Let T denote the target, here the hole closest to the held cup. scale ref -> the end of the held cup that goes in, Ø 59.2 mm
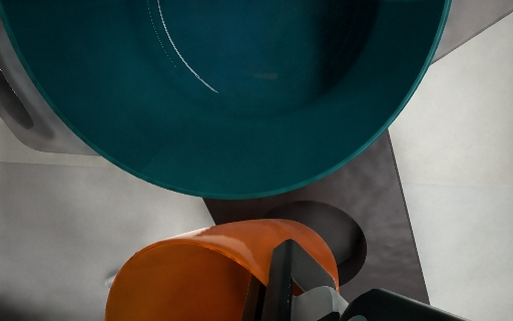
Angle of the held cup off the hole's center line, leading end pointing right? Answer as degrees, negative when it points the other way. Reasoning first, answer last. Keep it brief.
Leading end at [287, 268]
30 mm back along its center line: [262, 294]
If it were straight, that would be at [282, 318]
The difference has a component of 21.7 px left
At about 2.35 px/mm, that's 21.7 / 2.35 = 9.2 mm
Its tail end leans asin(9.2 / 30) = 18° that way, so its leading end points right
Answer: 18

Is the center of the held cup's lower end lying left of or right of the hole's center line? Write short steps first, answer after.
Leading end at [287, 268], hole at [306, 249]
Gap along the axis ≈ 11.0 mm
Pushed straight in, it lands at [288, 254]
Its miss has a component of 17.5 px left
Scale that way ≈ 1.91 px/mm
Offset = 17.5 / 1.91 = 9.2 mm
Answer: left

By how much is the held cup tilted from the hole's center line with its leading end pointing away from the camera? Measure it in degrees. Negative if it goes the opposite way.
19

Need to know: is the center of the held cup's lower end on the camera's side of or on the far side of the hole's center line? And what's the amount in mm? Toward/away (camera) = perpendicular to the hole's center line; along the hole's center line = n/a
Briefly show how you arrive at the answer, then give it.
Leading end at [287, 268], hole at [306, 249]
Gap along the axis ≈ 11.0 mm
Pushed straight in, it lands at [288, 254]
Its miss has a component of 6.1 px away from the camera
Scale that way ≈ 1.49 px/mm
Offset = 6.1 / 1.49 = 4.1 mm
Answer: far side, 4.1 mm

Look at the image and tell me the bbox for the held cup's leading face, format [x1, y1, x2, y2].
[242, 218, 338, 318]

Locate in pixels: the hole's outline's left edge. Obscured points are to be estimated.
[249, 244]

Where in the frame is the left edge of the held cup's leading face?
[242, 257]

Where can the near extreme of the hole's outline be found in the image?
[310, 200]

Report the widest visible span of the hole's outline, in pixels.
117 px

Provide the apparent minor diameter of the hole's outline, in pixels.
91 px

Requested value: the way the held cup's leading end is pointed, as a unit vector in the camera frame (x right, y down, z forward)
[0.44, -0.09, 0.89]

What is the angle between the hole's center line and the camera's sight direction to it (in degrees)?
40°
